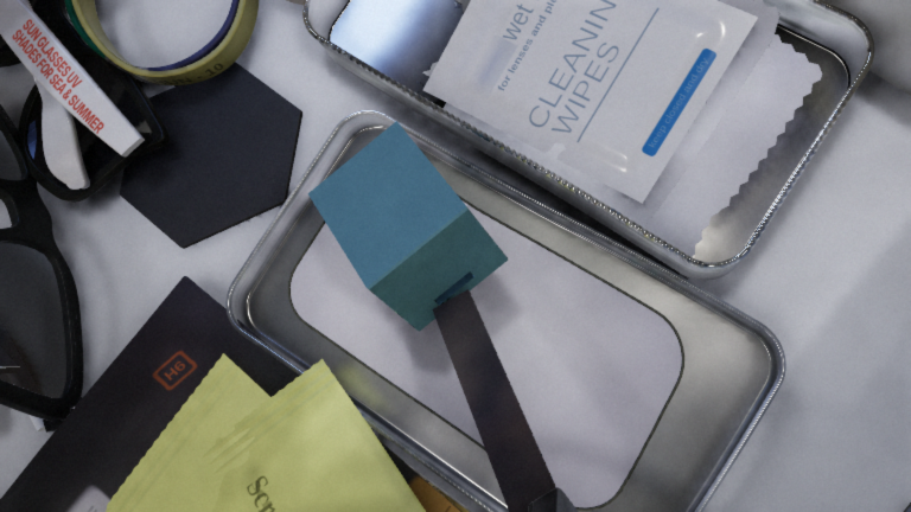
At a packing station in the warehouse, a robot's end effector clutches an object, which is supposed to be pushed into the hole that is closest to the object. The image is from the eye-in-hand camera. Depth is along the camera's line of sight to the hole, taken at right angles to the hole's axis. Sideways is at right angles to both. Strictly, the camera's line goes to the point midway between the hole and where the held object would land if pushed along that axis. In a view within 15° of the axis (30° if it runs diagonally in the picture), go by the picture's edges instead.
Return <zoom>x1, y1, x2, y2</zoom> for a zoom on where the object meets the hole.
<zoom>390, 250, 560, 420</zoom>
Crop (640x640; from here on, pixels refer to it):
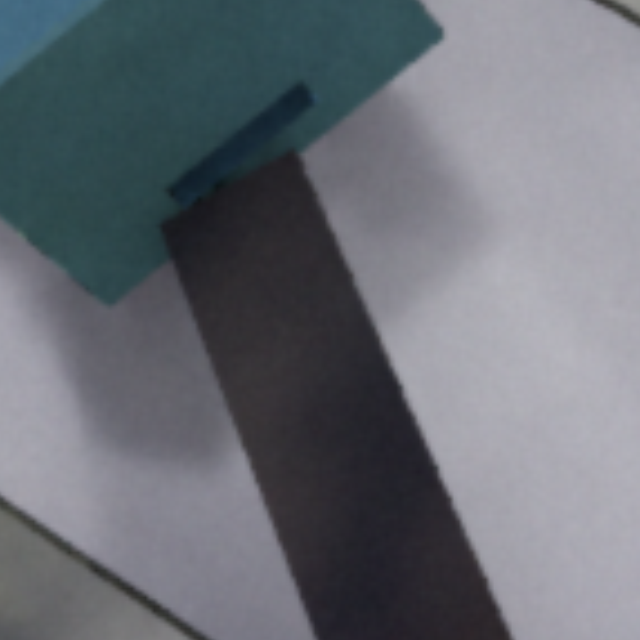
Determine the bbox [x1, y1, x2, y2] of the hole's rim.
[164, 80, 318, 209]
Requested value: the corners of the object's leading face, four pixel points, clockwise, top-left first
(155, 217), (294, 147), (303, 163), (165, 232)
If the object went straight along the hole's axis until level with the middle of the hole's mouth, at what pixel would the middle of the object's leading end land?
(227, 186)
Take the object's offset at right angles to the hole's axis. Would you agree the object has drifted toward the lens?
No
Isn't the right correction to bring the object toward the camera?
Yes
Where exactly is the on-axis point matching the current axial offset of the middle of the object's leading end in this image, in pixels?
(244, 148)
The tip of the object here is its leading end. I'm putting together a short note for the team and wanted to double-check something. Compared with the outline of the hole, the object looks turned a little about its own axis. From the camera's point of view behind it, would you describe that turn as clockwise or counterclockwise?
Clockwise
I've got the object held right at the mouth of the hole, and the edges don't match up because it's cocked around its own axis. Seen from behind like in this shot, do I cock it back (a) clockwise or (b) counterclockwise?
b
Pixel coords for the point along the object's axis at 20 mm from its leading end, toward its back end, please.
(330, 429)
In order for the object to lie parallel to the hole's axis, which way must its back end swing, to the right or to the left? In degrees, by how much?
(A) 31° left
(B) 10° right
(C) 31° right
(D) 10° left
B
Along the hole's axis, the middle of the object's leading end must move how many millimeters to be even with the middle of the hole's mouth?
0 mm
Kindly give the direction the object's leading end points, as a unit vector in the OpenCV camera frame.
[-0.32, -0.71, 0.62]
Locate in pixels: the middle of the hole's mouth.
(242, 145)
